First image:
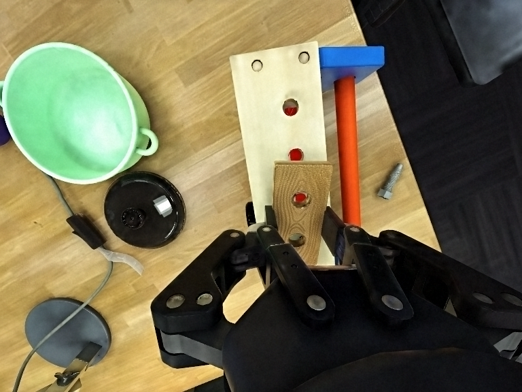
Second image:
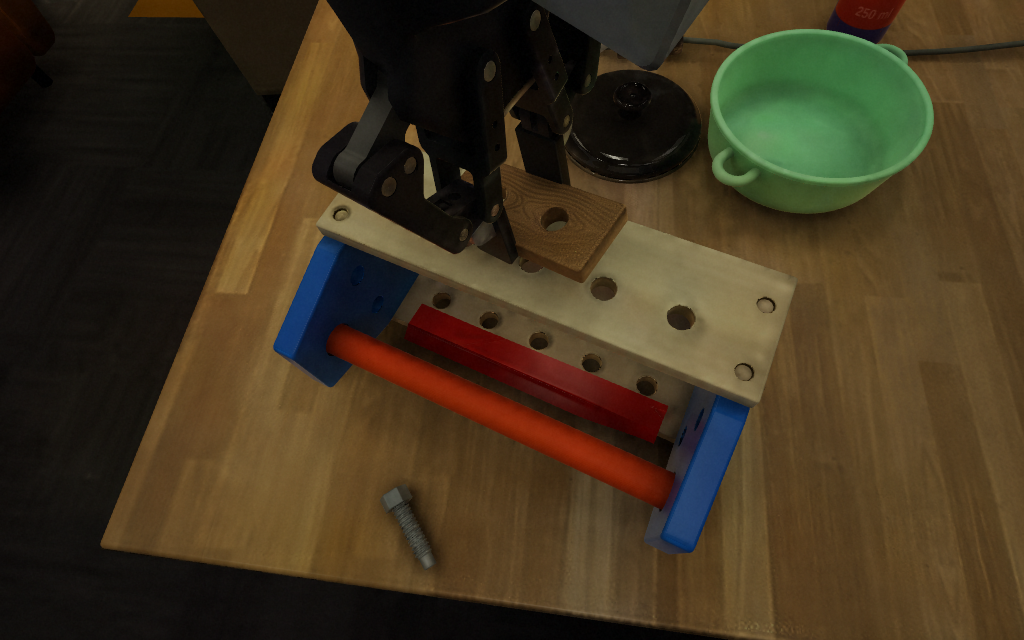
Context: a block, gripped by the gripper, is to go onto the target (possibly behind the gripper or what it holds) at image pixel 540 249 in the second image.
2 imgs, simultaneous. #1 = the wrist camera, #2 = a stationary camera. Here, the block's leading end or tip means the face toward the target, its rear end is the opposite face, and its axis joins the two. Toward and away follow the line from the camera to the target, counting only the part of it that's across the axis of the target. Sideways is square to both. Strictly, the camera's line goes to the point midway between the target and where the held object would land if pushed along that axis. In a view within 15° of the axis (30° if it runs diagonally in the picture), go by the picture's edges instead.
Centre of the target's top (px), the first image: (291, 201)
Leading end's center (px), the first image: (296, 214)
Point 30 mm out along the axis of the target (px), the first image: (296, 210)
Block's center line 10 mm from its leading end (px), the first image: (298, 221)
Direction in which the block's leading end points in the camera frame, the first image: [-0.01, -0.42, 0.91]
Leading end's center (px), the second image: (528, 220)
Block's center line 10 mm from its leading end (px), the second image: (523, 207)
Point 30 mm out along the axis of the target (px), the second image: (538, 215)
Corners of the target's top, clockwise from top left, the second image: (378, 135), (800, 277), (760, 404), (313, 224)
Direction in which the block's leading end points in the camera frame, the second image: [0.27, 0.48, 0.83]
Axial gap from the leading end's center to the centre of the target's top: 23 mm
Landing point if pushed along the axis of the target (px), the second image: (531, 246)
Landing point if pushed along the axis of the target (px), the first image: (292, 206)
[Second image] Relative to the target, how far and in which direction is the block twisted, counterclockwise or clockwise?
It's twisted 9° clockwise.
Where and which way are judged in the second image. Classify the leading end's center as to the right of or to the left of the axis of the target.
Left
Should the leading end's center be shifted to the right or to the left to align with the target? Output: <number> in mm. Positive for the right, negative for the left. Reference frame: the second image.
5
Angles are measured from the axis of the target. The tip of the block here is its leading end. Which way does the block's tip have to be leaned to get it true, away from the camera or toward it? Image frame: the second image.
Away
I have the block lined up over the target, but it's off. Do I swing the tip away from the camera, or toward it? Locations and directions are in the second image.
Away from the camera.
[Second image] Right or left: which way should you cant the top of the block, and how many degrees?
Right, 11 degrees
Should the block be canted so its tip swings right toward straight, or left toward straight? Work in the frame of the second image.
Left
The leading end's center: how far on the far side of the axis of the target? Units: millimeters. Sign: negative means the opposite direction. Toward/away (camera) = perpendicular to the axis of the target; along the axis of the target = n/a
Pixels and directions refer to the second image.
2
